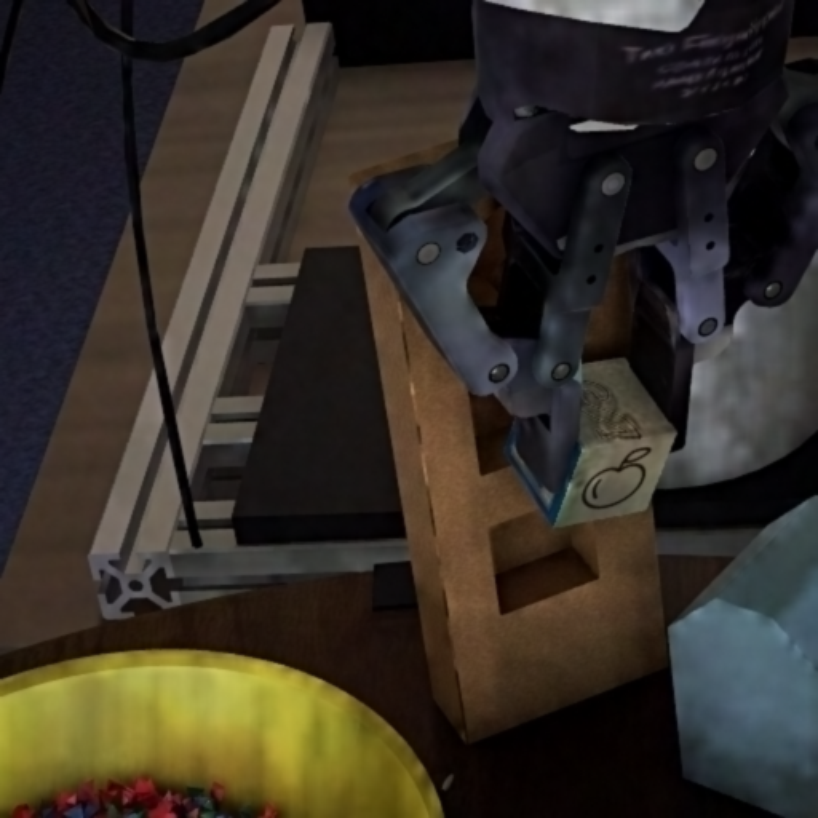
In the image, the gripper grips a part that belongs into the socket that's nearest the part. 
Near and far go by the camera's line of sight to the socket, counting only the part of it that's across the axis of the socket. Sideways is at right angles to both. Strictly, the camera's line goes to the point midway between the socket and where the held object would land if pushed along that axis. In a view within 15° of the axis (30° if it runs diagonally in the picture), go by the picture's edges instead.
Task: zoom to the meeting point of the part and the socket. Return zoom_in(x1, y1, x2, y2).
zoom_in(360, 260, 670, 570)
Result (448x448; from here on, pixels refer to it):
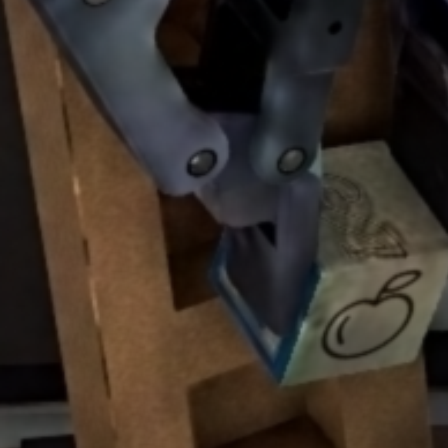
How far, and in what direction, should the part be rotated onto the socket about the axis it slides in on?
15.3 degrees counterclockwise
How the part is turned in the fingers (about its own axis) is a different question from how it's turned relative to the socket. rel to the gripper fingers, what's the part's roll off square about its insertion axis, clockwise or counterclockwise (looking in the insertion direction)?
clockwise
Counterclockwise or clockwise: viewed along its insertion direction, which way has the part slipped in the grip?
It has slipped clockwise in the grip.
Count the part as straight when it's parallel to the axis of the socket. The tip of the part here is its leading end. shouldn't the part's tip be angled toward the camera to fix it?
no
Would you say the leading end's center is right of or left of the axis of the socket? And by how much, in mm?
right, 8.6 mm
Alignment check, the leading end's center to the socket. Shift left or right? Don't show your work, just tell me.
left
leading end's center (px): (294, 207)
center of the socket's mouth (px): (241, 217)
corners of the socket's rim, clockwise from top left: (155, 175), (308, 121), (324, 258), (174, 312)
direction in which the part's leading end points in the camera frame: [-0.42, -0.68, 0.60]
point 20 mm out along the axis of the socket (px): (287, 270)
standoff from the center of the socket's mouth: 5.8 mm
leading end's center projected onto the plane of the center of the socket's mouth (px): (281, 192)
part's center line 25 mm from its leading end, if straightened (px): (355, 274)
